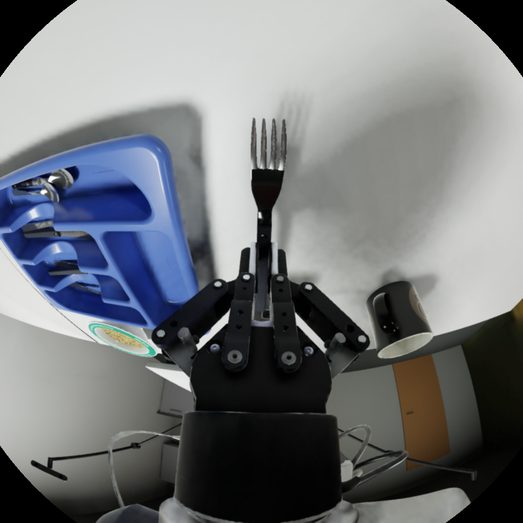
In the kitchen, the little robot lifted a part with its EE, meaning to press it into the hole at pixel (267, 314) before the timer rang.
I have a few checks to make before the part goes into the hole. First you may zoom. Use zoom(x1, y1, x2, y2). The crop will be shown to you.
zoom(210, 250, 310, 350)
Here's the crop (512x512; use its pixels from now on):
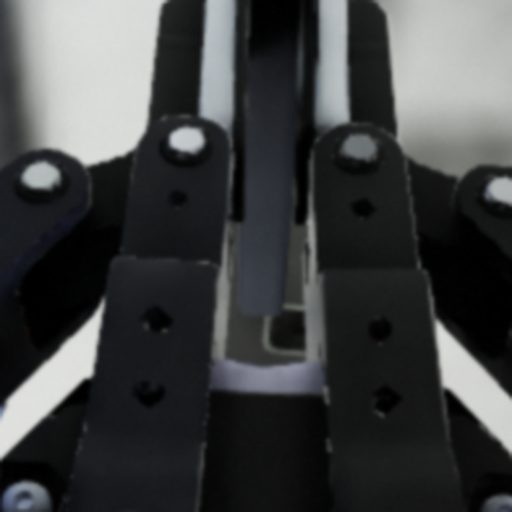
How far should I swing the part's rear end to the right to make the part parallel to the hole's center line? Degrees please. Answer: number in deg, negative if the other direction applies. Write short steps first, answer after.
Leading end at (261, 301)
50 mm back along its center line: (268, 146)
If it were straight, that would be at (268, 160)
The difference has a component of 1.7 px to the left
At about 5.42 px/mm, that's 1.7 / 5.42 = 0.3 mm
Its rear end leans asin(0.3 / 50) = 0° that way
So: 0
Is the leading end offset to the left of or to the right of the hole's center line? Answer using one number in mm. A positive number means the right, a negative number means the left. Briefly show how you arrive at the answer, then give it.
Leading end at (261, 301), hole at (295, 329)
Gap along the axis ≈ 15.0 mm
Pushed straight in, it lands at (259, 334)
Its miss has a component of 35.1 px to the left
Scale that way ≈ 4.35 px/mm
Offset = 35.1 / 4.35 = 8.1 mm
So: -8.1
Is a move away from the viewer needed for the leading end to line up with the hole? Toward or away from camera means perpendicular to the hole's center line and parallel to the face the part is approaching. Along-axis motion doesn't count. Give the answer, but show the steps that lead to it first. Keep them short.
Leading end at (261, 301), hole at (295, 329)
Gap along the axis ≈ 15.0 mm
Pushed straight in, it lands at (259, 334)
Its miss has a component of 7.1 px toward the viewer
Scale that way ≈ 3.76 px/mm
Offset = 7.1 / 3.76 = 1.9 mm
So: yes
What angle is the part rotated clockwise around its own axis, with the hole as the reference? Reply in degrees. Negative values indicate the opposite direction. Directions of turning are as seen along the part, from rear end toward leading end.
-1
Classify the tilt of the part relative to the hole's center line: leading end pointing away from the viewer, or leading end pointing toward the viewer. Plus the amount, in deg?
4° toward
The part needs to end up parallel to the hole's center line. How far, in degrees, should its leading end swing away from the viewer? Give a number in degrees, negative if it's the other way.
4
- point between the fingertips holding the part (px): (273, 5)
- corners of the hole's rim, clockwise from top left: (271, 307), (322, 312), (319, 352), (267, 348)
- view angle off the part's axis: 35°
